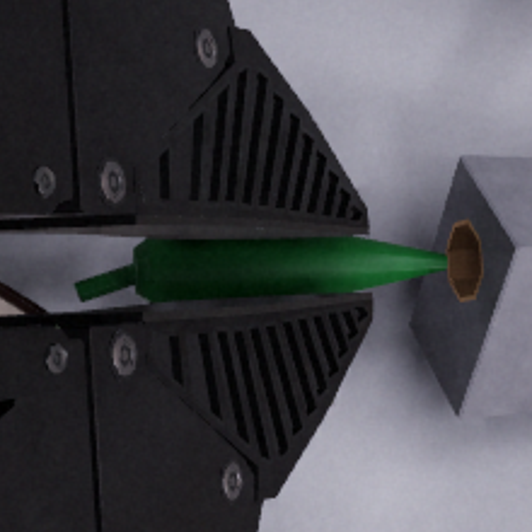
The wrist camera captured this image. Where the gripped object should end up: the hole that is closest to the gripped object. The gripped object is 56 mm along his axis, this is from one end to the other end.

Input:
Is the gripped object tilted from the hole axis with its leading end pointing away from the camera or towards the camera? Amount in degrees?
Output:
towards, 8 deg
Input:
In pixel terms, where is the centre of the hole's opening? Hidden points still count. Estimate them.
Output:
(464, 260)
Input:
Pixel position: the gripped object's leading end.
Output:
(445, 261)
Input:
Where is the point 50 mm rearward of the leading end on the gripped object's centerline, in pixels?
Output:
(120, 271)
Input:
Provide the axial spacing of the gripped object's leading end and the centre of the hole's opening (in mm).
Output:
3.6 mm
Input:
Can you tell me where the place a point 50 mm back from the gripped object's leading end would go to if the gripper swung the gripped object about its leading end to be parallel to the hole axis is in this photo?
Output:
(127, 270)
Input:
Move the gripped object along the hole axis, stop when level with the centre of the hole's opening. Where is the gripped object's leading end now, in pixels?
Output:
(465, 261)
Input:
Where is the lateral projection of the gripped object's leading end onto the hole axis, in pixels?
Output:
(444, 261)
